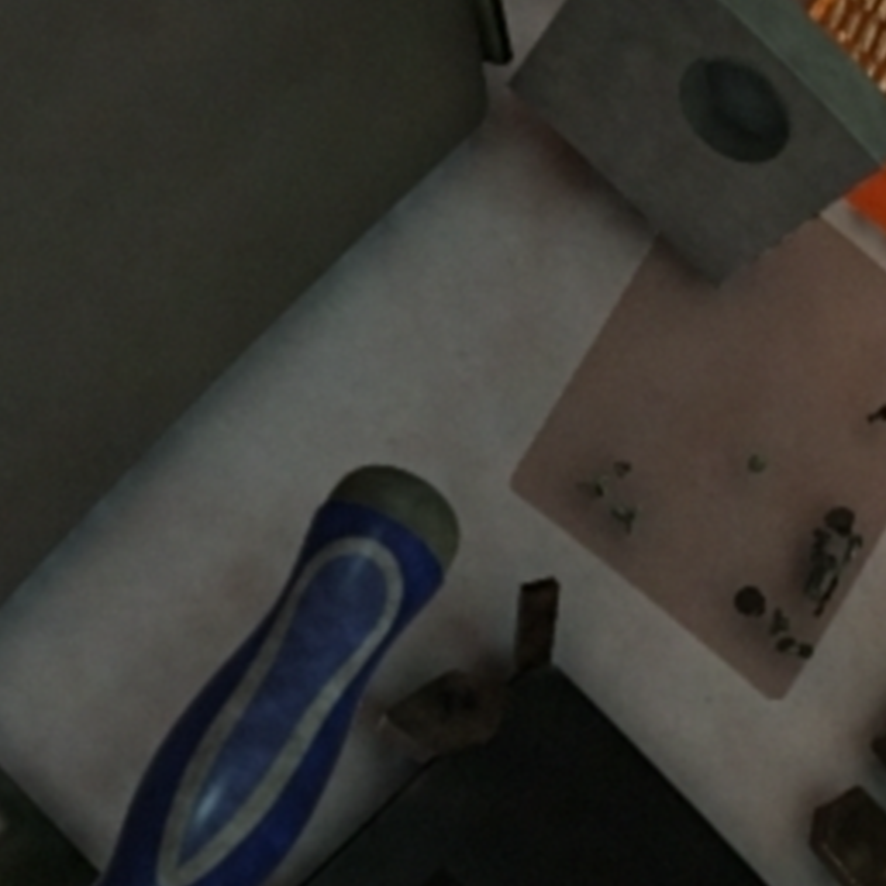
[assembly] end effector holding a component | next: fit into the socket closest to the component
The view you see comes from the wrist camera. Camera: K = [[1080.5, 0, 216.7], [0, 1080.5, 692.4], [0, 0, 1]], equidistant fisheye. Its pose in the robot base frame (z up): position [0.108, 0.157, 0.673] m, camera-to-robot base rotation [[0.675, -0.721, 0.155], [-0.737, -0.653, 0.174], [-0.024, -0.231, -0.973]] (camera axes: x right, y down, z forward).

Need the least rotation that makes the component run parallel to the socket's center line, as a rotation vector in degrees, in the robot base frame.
[0, -4, -11]
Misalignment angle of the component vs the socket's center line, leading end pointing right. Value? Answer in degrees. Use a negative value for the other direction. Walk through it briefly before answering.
Leading end at [413, 492]
50 mm back along its center line: [255, 749]
If it were straight, that would be at [202, 717]
The difference has a component of 58.4 px right
At about 6.74 px/mm, that's 58.4 / 6.74 = 8.7 mm
Its rear end leans asin(8.7 / 50) = 10° that way, so its leading end points left
So: -10
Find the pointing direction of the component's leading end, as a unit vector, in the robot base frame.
[0.98, 0.19, -0.08]
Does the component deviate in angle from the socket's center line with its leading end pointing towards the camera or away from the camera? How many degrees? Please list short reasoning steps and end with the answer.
If it were straight, the component would be seen about 66° from end-on
It's seen about 60° from end-on
Its rear end leans 66 - 60 = 6° towards the camera, so its leading end points away from the camera
So: 6° away
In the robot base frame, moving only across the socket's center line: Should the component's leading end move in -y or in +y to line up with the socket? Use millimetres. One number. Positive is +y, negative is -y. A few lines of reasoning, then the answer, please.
Move right ≈ -5.6 mm, along [0.00, -0.98, -0.19]
Move away from the camera ≈ 0.5 mm, along [0.00, 0.19, -0.98]
y: -5.6 × -0.98 + 0.5 × 0.19 = 5.6 mm
So: 5.6
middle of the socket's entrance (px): [733, 110]
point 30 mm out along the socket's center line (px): [670, 175]
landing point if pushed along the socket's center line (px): [753, 127]
